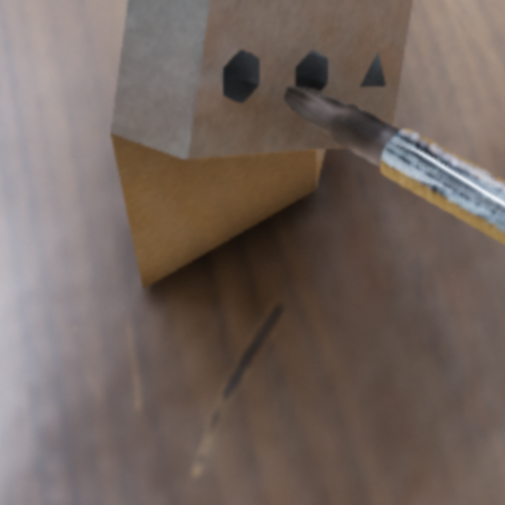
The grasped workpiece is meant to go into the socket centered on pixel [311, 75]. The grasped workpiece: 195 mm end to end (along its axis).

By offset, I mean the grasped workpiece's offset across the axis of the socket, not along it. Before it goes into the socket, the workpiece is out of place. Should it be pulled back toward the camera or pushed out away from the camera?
Pushed out
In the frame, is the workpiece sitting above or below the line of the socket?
Below
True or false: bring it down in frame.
False
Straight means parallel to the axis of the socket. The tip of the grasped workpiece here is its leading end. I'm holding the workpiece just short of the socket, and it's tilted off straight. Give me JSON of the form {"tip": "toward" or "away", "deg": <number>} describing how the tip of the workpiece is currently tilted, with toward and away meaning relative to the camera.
{"tip": "toward", "deg": 4}
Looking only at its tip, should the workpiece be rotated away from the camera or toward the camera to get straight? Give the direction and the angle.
Away from the camera, 4°
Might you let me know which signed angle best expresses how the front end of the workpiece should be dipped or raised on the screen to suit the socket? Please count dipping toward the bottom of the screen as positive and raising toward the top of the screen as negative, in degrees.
+10°
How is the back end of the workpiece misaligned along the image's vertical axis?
Tilted down
